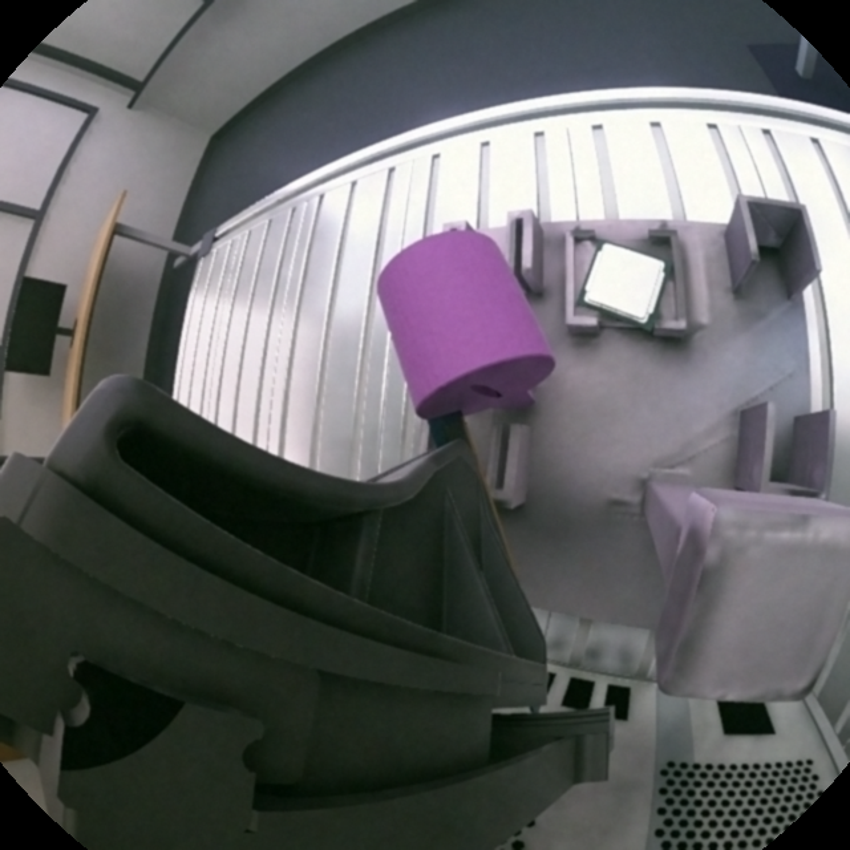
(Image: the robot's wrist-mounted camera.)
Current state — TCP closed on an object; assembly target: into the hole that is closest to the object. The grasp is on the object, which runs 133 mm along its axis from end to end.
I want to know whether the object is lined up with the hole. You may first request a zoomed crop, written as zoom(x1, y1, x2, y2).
zoom(340, 270, 560, 490)
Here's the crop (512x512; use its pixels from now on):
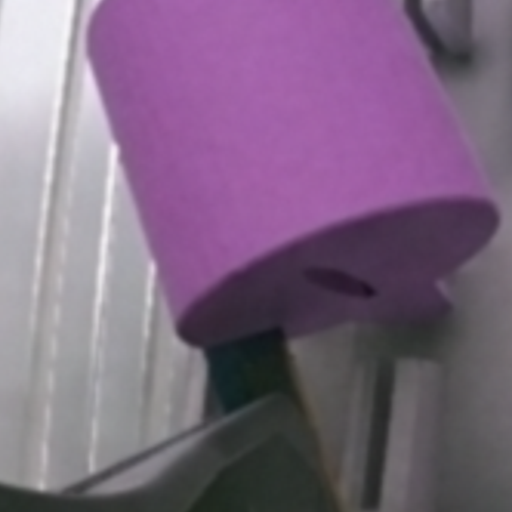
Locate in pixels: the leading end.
[245, 336]
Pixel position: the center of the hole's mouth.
[342, 284]
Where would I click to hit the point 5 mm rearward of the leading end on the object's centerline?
[256, 367]
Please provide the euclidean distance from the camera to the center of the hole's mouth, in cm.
13.9 cm
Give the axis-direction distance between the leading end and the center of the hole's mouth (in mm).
3.9
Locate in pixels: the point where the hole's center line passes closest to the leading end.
[351, 306]
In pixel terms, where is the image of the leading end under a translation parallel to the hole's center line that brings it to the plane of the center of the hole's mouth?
[237, 313]
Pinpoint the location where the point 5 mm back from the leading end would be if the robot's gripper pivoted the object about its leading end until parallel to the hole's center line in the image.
[255, 366]
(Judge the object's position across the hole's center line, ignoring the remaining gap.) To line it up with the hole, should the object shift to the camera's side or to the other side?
the other side
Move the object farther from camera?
Yes
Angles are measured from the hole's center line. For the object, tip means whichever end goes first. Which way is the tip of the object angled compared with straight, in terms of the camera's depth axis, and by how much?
Toward the camera, 13°
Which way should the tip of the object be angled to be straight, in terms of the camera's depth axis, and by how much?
Away from the camera, 13°
